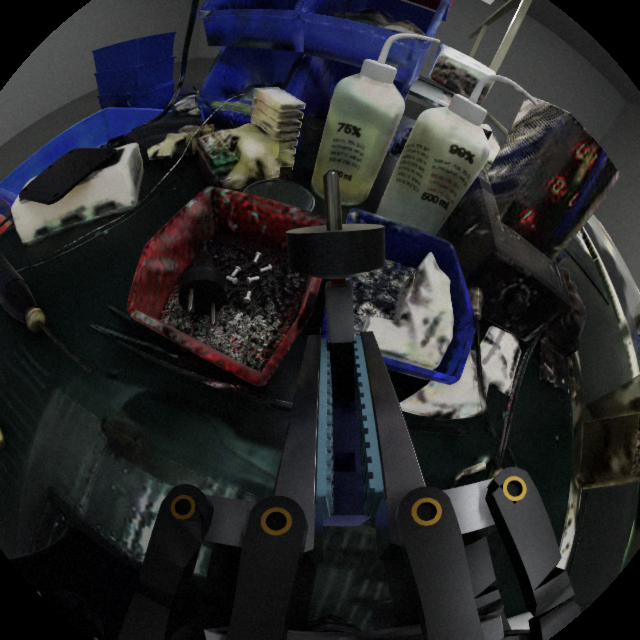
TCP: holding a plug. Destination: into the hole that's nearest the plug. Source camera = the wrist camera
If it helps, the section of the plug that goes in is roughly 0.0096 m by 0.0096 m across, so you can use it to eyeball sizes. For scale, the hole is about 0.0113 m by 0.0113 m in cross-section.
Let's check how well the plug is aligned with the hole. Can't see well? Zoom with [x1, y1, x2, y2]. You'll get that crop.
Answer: [310, 300, 430, 420]
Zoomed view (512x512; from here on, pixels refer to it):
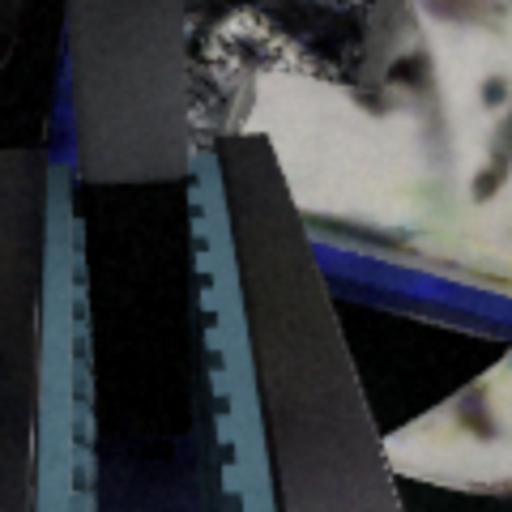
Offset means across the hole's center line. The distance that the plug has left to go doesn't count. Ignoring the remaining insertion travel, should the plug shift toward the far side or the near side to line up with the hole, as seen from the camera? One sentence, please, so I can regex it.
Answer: It should shift toward the far side.
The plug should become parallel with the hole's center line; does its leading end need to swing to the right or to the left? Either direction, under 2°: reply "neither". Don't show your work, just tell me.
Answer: left
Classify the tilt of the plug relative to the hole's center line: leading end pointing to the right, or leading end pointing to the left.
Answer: right
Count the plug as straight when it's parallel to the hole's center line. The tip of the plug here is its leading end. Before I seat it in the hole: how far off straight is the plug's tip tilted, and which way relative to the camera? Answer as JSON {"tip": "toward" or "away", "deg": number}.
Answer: {"tip": "toward", "deg": 13}
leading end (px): (143, 411)
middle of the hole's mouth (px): (141, 413)
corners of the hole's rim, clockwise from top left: (86, 367), (192, 372), (198, 461), (86, 456)
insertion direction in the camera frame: [-0.07, 0.77, 0.63]
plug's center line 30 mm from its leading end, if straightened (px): (193, 197)
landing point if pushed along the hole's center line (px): (138, 430)
